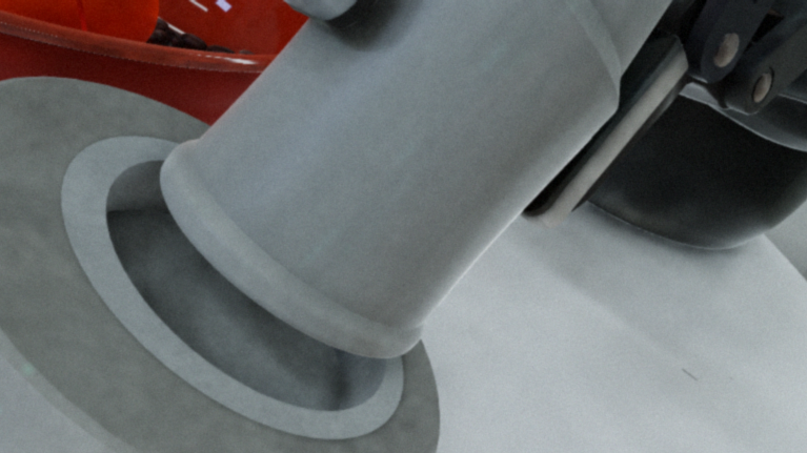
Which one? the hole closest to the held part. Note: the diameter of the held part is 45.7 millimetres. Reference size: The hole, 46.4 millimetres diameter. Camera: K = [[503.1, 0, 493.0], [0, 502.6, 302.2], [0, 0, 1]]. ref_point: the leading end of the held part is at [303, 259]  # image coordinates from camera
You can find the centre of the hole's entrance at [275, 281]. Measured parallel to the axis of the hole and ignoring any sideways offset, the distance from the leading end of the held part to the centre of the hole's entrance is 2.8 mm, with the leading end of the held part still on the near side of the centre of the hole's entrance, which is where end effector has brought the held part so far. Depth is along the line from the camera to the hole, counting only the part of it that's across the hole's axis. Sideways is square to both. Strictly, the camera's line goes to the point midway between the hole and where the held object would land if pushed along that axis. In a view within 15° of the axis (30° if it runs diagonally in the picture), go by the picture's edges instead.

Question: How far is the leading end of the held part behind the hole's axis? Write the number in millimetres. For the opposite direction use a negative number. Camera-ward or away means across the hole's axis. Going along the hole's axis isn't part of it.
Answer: 6
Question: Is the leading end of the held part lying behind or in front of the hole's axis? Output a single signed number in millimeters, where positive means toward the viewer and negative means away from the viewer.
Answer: -6
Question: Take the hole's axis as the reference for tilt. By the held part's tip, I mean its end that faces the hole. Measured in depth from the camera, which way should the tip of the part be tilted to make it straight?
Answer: Away from the camera
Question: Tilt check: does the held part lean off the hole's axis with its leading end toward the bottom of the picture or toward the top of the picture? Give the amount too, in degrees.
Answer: Down, 6.0°
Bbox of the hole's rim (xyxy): [106, 160, 385, 410]
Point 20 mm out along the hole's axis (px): [367, 196]
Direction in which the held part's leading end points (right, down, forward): [-0.69, 0.69, 0.20]
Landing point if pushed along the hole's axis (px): [292, 269]
